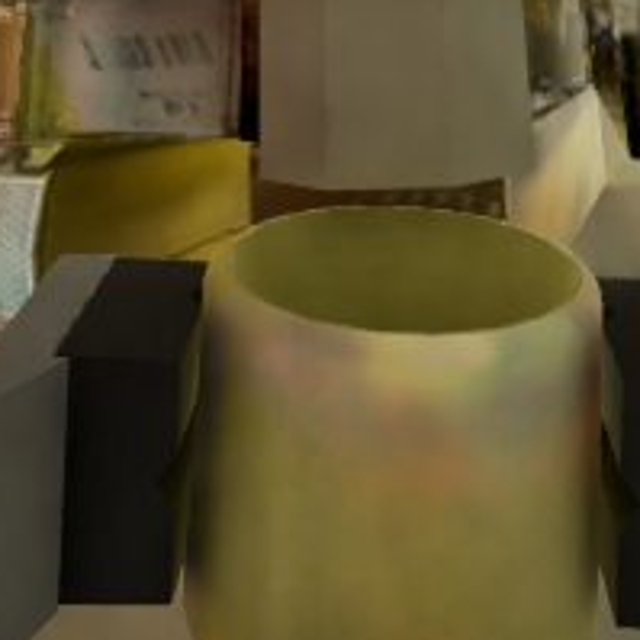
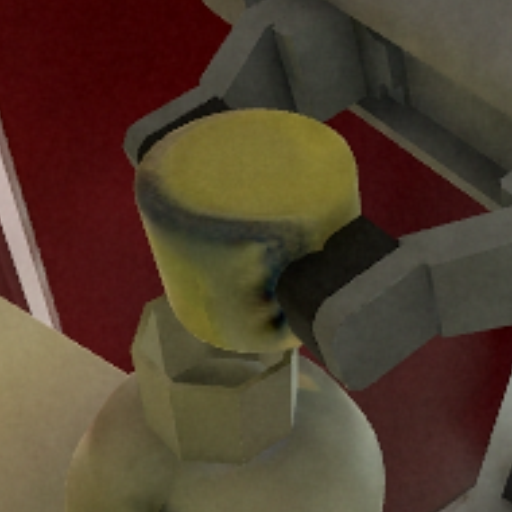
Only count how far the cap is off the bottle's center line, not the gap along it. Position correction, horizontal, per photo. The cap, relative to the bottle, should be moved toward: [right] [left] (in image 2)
Left
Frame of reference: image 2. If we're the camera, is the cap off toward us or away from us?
away from us
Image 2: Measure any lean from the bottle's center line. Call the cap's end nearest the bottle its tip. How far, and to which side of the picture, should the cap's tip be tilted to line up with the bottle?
7° to the left
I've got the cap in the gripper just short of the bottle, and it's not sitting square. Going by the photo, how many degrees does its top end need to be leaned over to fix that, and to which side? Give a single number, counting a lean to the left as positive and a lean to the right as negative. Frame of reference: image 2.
-7°
